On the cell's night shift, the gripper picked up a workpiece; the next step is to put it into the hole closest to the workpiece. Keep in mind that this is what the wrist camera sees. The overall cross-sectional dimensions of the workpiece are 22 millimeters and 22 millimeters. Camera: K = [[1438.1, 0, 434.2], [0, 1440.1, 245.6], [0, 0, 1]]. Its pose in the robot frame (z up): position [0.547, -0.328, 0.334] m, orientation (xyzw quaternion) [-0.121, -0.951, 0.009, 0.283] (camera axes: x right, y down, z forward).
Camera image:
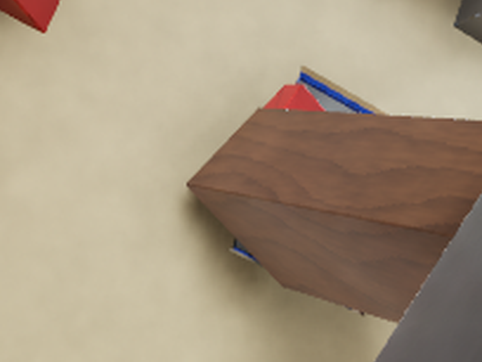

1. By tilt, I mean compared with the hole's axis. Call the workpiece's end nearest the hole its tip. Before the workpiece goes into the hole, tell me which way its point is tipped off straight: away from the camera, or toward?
Away
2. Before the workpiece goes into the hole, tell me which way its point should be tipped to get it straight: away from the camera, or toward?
Toward
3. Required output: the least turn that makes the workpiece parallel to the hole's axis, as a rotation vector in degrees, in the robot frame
[10, -5, 0]
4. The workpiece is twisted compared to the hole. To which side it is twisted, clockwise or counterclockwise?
Clockwise
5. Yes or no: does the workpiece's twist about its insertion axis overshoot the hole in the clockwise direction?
Yes
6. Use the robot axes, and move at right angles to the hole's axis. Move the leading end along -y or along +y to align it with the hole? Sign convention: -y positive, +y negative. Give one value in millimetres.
-3.1
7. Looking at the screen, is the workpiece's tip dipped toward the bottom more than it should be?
No
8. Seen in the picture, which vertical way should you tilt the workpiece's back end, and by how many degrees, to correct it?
Up, 10°
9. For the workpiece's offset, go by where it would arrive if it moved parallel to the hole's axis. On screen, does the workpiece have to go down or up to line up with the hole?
Down
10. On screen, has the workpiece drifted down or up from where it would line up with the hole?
Up
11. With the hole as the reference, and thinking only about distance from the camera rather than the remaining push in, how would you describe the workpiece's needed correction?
Further from the camera
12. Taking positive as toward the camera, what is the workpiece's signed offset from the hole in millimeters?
+11.8 mm
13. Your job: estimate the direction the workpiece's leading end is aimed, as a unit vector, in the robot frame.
[-0.08, -0.18, -0.98]
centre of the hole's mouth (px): x=333, y=191
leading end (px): x=280, y=182
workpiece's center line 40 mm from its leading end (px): x=410, y=203
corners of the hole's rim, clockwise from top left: x=303, y=67, x=425, y=137, x=362, y=314, x=232, y=249
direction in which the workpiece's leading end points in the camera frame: [-0.50, -0.10, 0.86]
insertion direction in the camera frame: [-0.54, 0.09, 0.84]
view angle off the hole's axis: 29 degrees
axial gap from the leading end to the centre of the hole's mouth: 6.1 mm
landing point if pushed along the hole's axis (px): x=262, y=187
